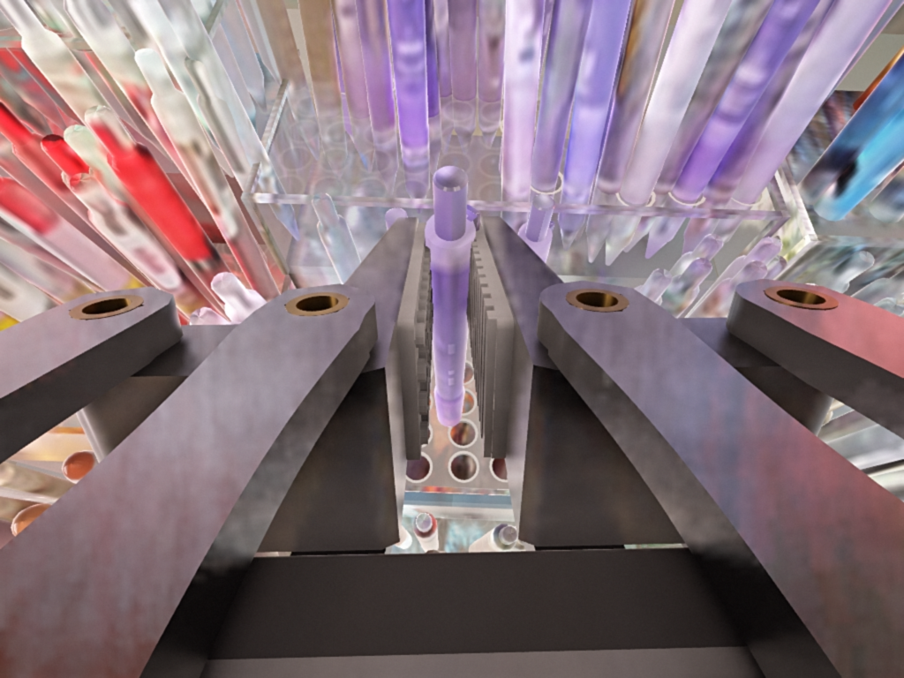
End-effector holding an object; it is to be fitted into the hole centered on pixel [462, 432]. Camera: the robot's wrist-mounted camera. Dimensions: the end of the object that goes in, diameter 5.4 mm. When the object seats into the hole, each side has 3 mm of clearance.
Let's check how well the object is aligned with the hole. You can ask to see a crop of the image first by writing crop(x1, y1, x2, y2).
crop(390, 360, 490, 460)
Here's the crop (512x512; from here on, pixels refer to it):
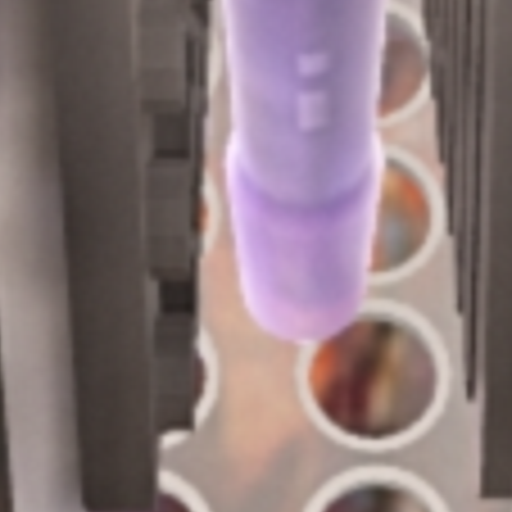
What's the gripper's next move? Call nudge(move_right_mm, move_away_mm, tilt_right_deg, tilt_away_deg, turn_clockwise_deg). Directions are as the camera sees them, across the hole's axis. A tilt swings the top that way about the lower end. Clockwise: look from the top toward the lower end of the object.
nudge(6.4, -2.4, 0, 0, 0)
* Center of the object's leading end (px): (303, 336)
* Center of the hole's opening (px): (373, 373)
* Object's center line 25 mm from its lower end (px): (304, 246)
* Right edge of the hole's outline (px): (438, 378)
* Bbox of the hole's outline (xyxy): [308, 309, 438, 438]
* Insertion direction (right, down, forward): [-0.01, 0.45, 0.89]
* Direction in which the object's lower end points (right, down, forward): [-0.01, 0.46, 0.89]
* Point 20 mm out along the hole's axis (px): (381, 308)
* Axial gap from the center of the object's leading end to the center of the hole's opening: 1.7 mm
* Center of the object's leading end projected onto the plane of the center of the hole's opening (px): (303, 342)
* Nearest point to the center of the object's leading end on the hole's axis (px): (374, 368)
